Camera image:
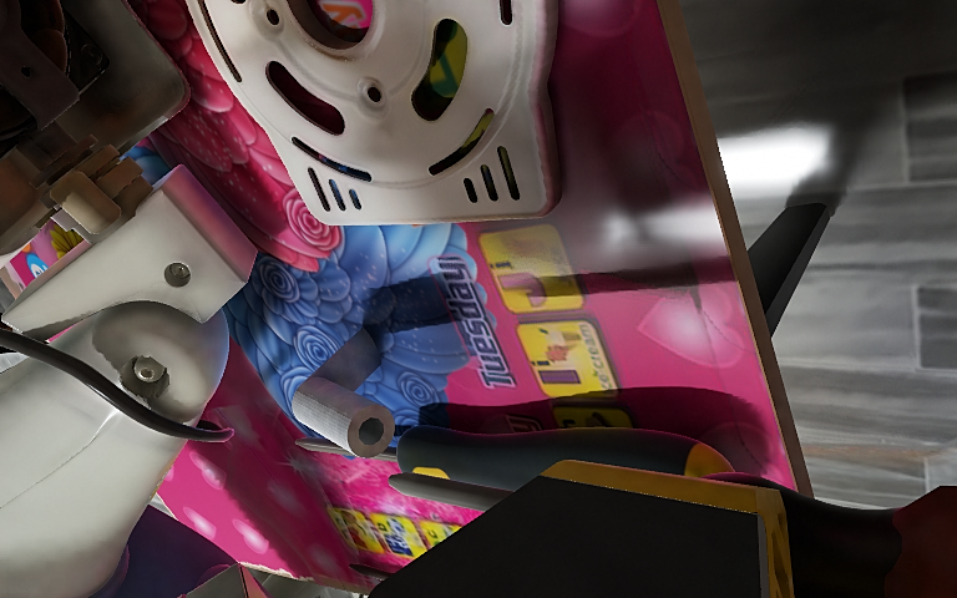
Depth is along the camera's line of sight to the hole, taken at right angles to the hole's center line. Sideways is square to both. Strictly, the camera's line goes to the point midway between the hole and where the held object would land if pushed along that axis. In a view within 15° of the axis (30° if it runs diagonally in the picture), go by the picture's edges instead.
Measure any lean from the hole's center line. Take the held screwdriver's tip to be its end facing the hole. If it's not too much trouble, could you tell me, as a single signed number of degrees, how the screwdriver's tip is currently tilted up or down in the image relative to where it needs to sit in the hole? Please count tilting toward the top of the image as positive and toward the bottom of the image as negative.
-13°
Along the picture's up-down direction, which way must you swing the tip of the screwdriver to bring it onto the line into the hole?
Upward
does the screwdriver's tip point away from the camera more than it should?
no
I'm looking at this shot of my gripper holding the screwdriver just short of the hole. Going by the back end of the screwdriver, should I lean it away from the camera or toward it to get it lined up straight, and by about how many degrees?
Toward the camera, 7°
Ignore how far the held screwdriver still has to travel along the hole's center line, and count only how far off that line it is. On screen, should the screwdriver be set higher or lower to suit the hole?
higher
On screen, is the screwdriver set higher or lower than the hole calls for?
lower
